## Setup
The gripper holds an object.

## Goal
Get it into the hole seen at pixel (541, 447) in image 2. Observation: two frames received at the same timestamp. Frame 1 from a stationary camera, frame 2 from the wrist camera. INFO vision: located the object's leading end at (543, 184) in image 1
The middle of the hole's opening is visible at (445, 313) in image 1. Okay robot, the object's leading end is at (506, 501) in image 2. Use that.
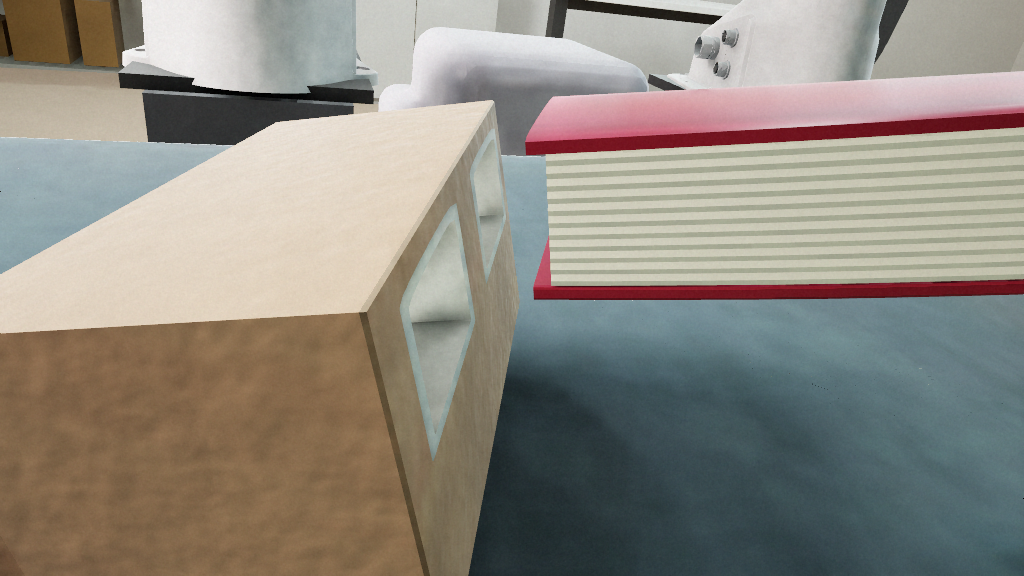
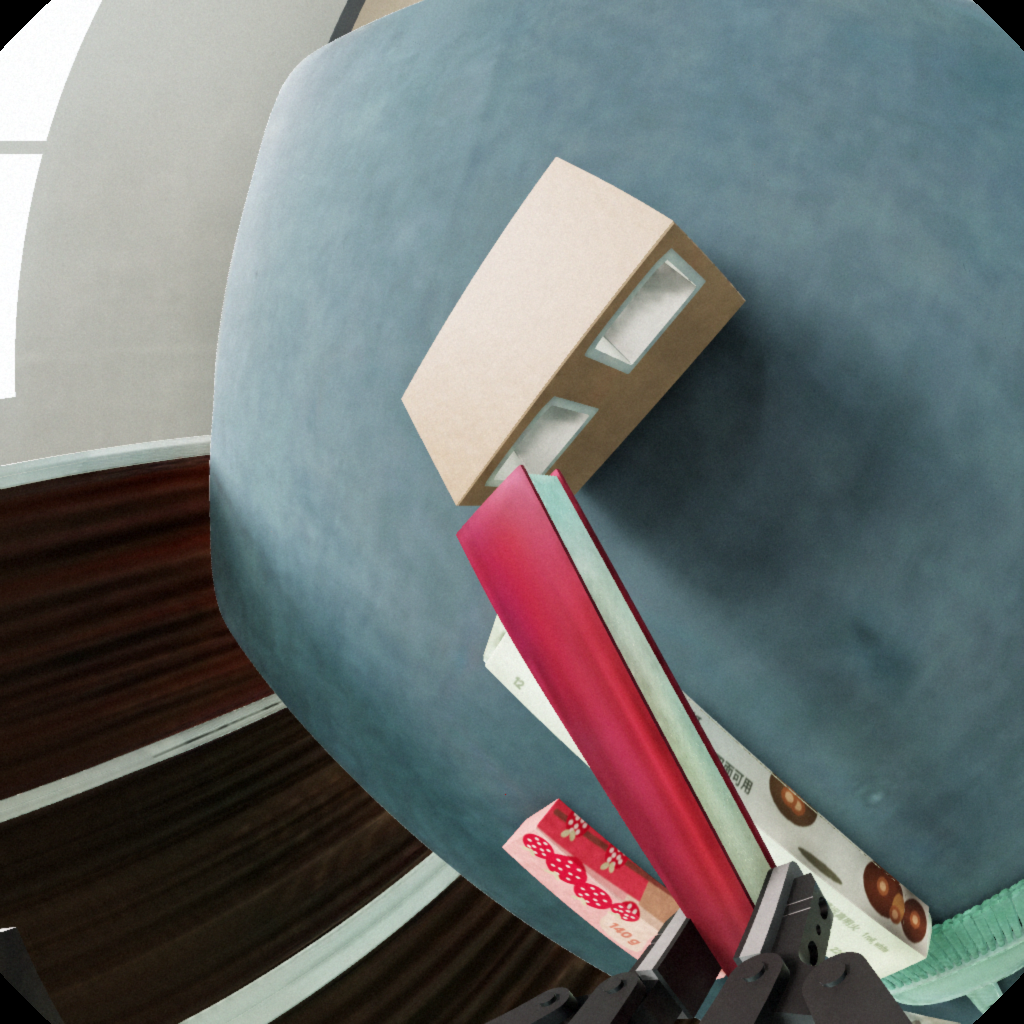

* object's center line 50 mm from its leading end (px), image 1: (956, 173)
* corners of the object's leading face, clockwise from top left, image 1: (551, 93), (556, 216), (533, 301), (524, 136)
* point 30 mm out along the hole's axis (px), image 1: (633, 302)
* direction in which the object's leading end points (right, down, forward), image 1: [-0.99, 0.00, 0.15]
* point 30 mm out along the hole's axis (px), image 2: (587, 513)
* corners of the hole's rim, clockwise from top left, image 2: (549, 404), (590, 415), (534, 482), (491, 479)
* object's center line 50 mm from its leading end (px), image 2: (592, 647)
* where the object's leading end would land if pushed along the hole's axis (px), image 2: (480, 457)
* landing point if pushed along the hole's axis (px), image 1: (407, 195)
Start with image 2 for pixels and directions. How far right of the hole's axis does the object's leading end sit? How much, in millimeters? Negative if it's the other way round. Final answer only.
-18.9
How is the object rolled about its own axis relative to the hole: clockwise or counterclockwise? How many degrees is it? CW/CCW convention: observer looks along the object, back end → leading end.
clockwise, 2.9°
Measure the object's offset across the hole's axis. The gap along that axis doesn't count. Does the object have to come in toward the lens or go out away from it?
out
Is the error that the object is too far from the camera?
No
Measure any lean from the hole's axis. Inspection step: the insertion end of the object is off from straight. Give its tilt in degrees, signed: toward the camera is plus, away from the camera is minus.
3.4°
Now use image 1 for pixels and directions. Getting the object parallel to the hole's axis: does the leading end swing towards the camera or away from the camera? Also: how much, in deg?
towards, 1.1°
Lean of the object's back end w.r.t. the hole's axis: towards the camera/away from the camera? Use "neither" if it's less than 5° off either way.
neither
